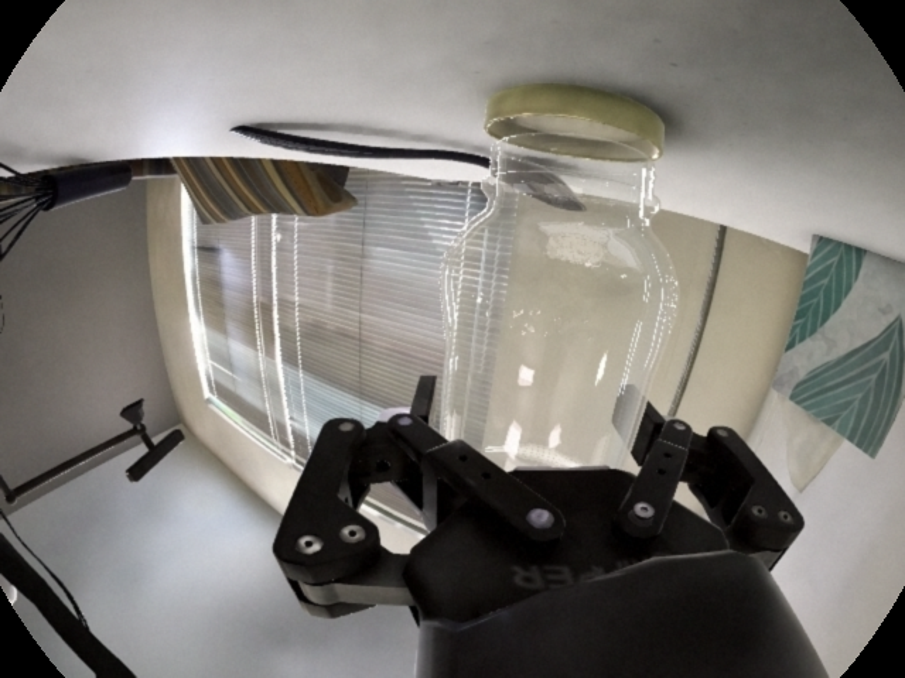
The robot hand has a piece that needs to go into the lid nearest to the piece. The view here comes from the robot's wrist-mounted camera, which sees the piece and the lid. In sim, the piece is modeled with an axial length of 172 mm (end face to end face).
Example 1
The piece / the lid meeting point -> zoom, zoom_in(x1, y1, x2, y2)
zoom_in(355, 20, 905, 570)
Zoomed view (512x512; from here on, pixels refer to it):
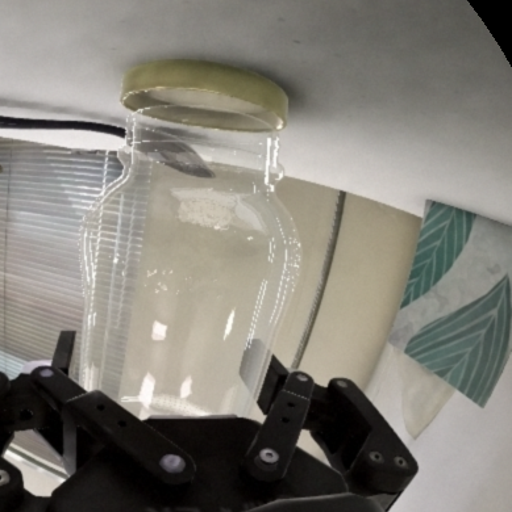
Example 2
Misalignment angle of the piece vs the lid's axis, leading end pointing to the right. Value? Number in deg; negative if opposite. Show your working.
Leading end at (203, 126)
50 mm back along its center line: (191, 252)
If it were straight, that would be at (186, 250)
The difference has a component of 5.3 px to the right
At about 2.5 px/mm, that's 5.3 / 2.5 = 2.1 mm
Its back end leans asin(2.1 / 50) = 2° that way, so its leading end points to the left
Answer: -2
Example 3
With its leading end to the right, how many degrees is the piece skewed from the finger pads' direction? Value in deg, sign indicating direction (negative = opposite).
1
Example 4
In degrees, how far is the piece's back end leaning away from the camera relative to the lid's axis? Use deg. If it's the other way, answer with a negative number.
-3
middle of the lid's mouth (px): (203, 113)
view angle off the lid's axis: 77 degrees
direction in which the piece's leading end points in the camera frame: [0.07, -0.95, -0.30]
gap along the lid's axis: 5.9 mm
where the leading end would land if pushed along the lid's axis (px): (204, 111)
